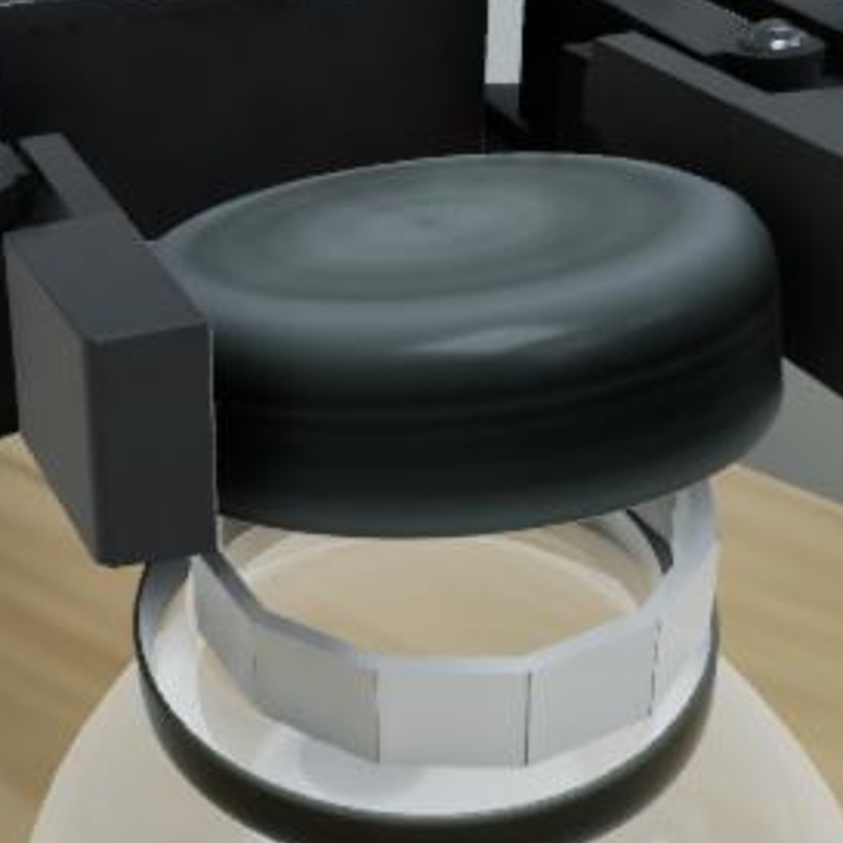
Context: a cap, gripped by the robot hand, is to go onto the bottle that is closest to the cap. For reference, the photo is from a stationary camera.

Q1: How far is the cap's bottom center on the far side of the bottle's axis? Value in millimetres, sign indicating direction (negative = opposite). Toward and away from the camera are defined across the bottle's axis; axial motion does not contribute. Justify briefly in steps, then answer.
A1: Bottom at x=438, y=409, bottle at x=440, y=494
Gap along the axis ≈ 8.0 mm
Pushed straight on, it lands at x=438, y=500
Its miss has a component of 5.4 px closer to the camera
Scale that way ≈ 9.36 px/mm
Offset = 5.4 / 9.36 = 0.6 mm
So: -0.6
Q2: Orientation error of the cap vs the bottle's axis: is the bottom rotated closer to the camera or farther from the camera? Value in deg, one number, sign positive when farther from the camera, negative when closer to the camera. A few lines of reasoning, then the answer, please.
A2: Bottom at x=438, y=409
10 mm back along its center line: x=427, y=267
If it were straight, that would be at x=437, y=286
The difference has a component of 24.9 px farther from the camera
At about 8.78 px/mm, that's 24.9 / 8.78 = 2.8 mm
Its top leans asin(2.8 / 10) = 16° that way, so its bottom points closer to the camera
So: -16
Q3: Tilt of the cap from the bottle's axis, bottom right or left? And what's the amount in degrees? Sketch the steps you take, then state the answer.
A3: Bottom at x=438, y=409
10 mm back along its center line: x=427, y=267
If it were straight, that would be at x=437, y=286
The difference has a component of 9.9 px left
At about 16.23 px/mm, that's 9.9 / 16.23 = 0.6 mm
Its top leans asin(0.6 / 10) = 3° that way, so its bottom points right
So: Right, 3 deg
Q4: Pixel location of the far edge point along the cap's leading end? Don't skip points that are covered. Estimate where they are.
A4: x=443, y=309
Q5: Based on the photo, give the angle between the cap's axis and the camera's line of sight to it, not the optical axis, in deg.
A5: 68 deg
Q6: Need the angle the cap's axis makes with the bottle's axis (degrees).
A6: 17 deg
